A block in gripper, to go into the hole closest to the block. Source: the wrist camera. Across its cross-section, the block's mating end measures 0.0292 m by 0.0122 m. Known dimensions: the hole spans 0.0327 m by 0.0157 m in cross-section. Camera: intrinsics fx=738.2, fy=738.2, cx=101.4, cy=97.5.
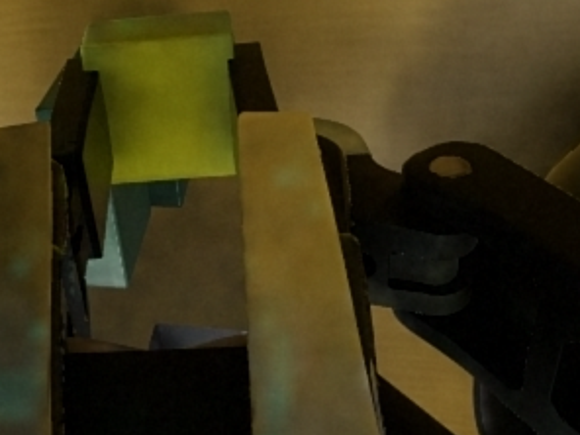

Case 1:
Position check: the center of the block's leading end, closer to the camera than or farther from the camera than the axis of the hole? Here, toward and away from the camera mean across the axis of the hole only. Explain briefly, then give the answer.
Leading end at [171, 166], hole at [210, 351]
Gap along the axis ≈ 60.7 mm
Pushed straight in, it lands at [199, 361]
Its miss has a component of 9.2 px closer to the camera
Scale that way ≈ 3.15 px/mm
Offset = 9.2 / 3.15 = 2.9 mm
=> closer
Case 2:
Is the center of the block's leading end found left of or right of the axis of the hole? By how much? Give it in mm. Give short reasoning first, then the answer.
Leading end at [171, 166], hole at [210, 351]
Gap along the axis ≈ 60.7 mm
Pushed straight in, it lands at [199, 361]
Its miss has a component of 13.0 px left
Scale that way ≈ 3.94 px/mm
Offset = 13.0 / 3.94 = 3.3 mm
=> 3.3 mm left
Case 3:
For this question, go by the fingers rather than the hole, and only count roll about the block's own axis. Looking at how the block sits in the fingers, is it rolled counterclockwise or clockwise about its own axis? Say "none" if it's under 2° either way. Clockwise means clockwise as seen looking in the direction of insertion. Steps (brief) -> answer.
Across its leading end, its midline runs from [106, 170] to [238, 162]
Square in the fingers, that would run from [106, 171] to [238, 161]
So it's rolled about 1° clockwise
=> none
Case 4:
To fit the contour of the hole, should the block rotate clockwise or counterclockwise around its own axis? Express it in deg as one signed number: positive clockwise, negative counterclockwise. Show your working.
Across its leading end, its midline runs from [106, 170] to [238, 162]
Matched to the hole, that would run from [108, 163] to [238, 169]
So it's rolled about 11° counterclockwise
=> 11
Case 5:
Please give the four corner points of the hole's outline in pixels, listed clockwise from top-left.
[155, 321], [278, 334], [273, 384], [142, 368]
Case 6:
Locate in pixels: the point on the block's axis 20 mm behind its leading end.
[162, 84]
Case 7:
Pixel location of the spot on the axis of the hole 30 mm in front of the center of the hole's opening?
[199, 263]
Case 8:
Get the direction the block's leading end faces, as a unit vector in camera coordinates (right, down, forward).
[0.14, 0.87, 0.48]
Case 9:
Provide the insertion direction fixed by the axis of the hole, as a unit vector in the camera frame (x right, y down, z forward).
[0.16, 0.86, 0.48]
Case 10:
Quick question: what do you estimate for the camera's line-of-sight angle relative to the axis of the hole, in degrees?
41
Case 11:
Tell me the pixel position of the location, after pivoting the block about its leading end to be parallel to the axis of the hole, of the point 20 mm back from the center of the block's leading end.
[160, 85]
